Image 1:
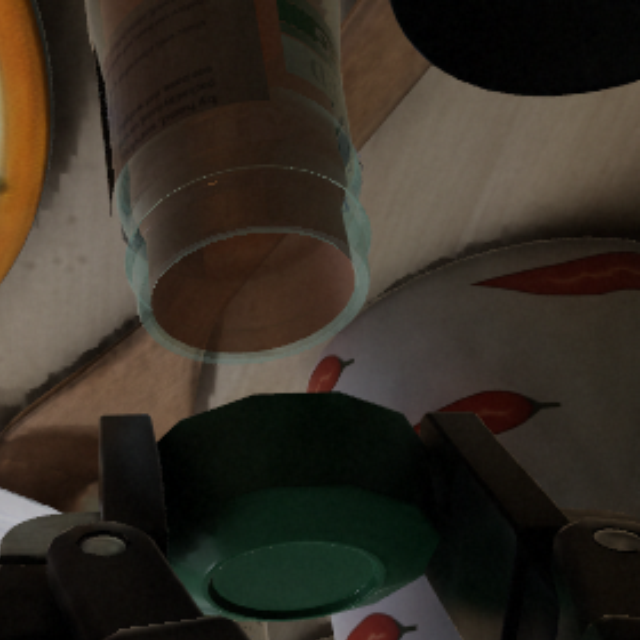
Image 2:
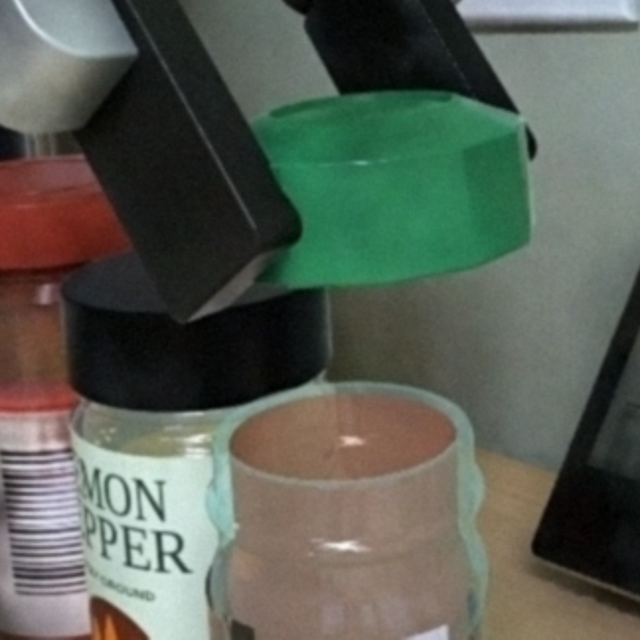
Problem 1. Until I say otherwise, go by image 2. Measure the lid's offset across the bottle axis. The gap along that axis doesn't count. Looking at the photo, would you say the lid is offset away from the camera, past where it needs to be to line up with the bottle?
No
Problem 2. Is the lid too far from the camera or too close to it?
Too close to the camera, by 3.1 mm.
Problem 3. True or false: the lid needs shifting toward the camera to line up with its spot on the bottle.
False
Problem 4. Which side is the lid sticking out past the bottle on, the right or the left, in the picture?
right
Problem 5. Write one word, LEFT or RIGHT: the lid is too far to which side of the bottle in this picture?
RIGHT
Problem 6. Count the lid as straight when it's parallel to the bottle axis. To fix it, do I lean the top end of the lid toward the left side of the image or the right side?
Right side
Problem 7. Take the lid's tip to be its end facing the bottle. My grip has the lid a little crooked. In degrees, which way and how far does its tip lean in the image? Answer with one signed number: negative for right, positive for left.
-3.0°
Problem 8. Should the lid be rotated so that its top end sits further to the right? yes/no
yes
